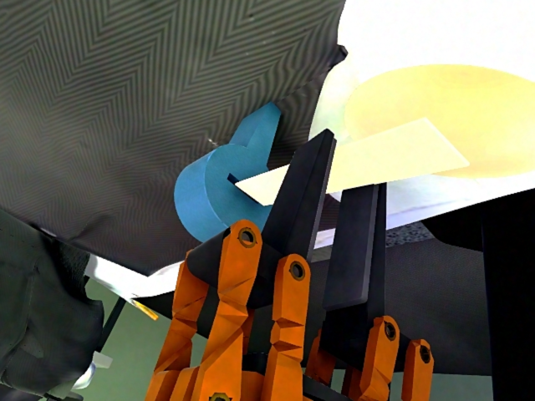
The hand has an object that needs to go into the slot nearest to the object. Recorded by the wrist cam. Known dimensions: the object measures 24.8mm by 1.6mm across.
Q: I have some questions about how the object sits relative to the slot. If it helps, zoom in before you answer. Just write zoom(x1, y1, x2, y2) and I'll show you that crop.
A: zoom(200, 140, 310, 250)
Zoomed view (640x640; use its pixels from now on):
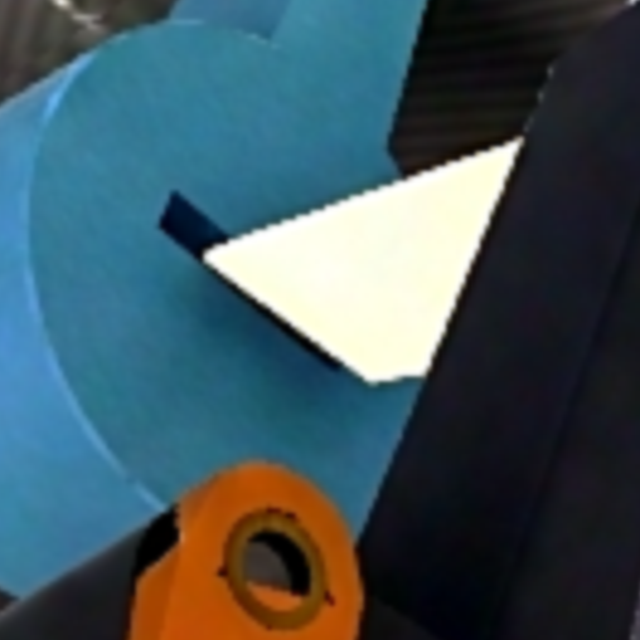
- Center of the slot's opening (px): [256, 283]
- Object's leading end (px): [291, 317]
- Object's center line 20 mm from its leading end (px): [374, 294]
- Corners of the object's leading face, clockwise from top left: [209, 248], [376, 372], [370, 383], [202, 260]
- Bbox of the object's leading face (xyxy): [202, 248, 376, 383]
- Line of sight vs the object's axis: 27°
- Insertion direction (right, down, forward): [-0.68, 0.26, 0.68]
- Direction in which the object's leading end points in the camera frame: [-0.48, 0.10, 0.87]
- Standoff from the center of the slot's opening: 3.6 mm
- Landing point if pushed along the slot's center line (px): [270, 325]
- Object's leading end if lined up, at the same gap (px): [276, 274]
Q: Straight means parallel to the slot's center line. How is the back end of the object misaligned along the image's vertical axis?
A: Tilted down
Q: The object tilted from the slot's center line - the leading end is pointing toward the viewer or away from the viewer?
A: Away
